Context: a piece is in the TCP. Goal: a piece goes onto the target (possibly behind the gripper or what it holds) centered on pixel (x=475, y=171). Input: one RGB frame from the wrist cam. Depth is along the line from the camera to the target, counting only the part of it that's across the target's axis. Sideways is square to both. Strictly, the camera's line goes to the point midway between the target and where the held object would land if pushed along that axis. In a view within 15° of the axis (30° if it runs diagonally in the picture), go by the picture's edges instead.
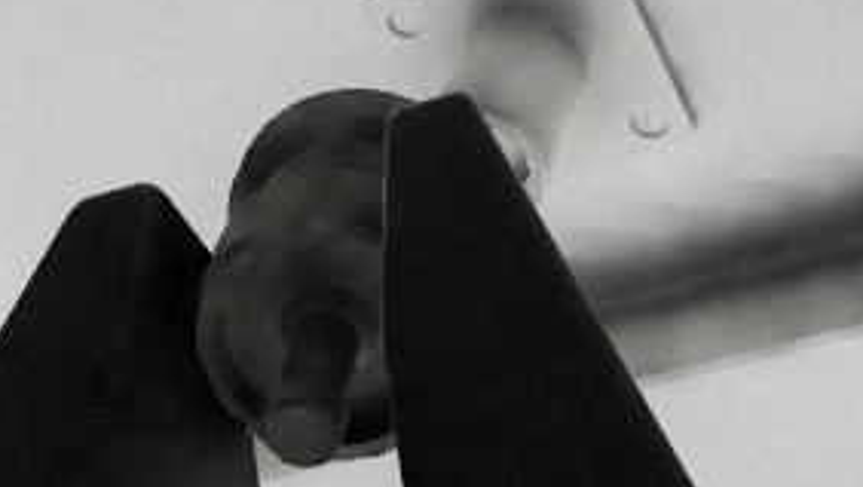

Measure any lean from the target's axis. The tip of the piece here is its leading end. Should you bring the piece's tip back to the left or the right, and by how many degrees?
The right, 7.3°
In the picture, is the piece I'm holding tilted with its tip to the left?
Yes
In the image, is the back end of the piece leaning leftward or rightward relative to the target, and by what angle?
Rightward, 7.3°
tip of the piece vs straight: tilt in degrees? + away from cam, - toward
+5.4°
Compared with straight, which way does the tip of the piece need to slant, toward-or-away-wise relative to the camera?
Toward the camera
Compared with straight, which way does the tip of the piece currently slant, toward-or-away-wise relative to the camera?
Away from the camera
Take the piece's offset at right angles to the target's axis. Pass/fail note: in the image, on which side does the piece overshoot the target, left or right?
Left
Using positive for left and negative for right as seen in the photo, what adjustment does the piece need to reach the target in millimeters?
-4.7 mm
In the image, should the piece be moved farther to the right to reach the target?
Yes
